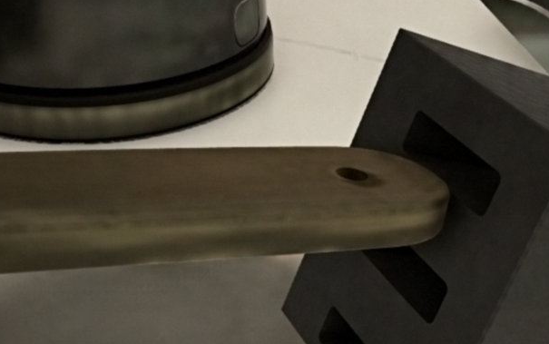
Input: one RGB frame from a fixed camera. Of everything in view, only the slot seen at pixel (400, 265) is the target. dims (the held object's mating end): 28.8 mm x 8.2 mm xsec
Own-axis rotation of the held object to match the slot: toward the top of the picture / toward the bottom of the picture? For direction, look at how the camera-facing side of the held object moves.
down
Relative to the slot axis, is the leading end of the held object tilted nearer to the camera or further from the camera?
nearer
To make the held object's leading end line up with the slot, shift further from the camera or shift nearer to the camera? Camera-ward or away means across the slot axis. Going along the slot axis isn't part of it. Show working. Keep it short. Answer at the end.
Leading end at (431, 191), slot at (400, 265)
Gap along the axis ≈ 0.9 mm
Pushed straight in, it lands at (435, 191)
Its miss has a component of 23.1 px nearer to the camera
Scale that way ≈ 3.27 px/mm
Offset = 23.1 / 3.27 = 7.1 mm
Final answer: further
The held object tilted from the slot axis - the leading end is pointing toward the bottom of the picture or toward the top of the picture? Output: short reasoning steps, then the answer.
Leading end at (431, 191)
50 mm back along its center line: (179, 203)
If it were straight, that would be at (191, 145)
The difference has a component of 59.0 px toward the bottom of the picture
At about 6.3 px/mm, that's 59.0 / 6.3 = 9.4 mm
Its tail end leans asin(9.4 / 50) = 11° that way, so its leading end points toward the top of the picture
Final answer: up
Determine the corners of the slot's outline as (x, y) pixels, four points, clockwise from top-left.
(373, 209), (449, 286), (430, 327), (357, 246)
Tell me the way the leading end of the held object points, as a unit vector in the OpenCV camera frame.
[0.82, -0.05, 0.57]
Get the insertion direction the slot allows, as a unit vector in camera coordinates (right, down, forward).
[0.77, 0.13, 0.63]
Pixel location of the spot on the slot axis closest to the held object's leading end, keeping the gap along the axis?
(396, 265)
